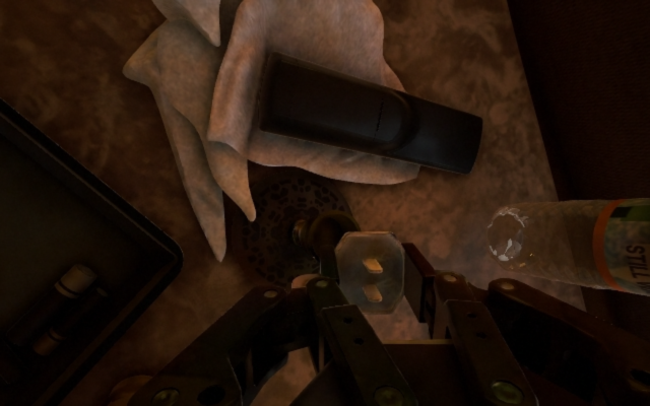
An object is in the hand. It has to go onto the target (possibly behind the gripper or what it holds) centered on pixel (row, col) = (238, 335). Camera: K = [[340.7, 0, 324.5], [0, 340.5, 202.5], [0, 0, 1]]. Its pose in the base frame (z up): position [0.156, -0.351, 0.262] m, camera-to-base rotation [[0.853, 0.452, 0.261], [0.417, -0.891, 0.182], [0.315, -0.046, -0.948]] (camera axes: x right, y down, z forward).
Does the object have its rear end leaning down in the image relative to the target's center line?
Yes

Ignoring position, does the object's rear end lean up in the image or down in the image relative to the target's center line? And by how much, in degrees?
12.6 degrees down

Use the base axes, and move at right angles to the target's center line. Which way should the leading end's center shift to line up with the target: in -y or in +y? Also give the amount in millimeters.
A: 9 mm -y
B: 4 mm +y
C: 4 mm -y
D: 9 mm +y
D

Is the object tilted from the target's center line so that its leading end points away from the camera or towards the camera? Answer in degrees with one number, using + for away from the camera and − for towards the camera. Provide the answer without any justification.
12.5

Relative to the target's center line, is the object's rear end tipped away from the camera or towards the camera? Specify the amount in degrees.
12.5 degrees towards

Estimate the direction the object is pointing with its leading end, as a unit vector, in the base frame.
[0.17, 0.25, -0.95]

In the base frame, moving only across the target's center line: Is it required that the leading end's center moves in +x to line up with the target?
No

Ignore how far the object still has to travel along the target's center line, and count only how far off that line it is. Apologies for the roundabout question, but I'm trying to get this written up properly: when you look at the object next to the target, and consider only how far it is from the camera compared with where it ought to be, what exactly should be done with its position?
Move it closer to the camera

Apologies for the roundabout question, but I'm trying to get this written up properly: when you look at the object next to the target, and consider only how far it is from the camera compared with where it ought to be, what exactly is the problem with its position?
It's too far from the camera

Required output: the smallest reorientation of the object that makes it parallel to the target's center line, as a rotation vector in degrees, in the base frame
[-15, 10, 0]
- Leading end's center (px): x=368, y=272
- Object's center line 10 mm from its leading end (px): x=372, y=279
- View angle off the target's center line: 20.4 degrees
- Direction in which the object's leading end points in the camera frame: [-0.05, -0.11, 0.99]
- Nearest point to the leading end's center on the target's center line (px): x=347, y=240
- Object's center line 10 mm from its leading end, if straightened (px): x=377, y=275
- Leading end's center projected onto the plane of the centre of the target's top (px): x=355, y=267
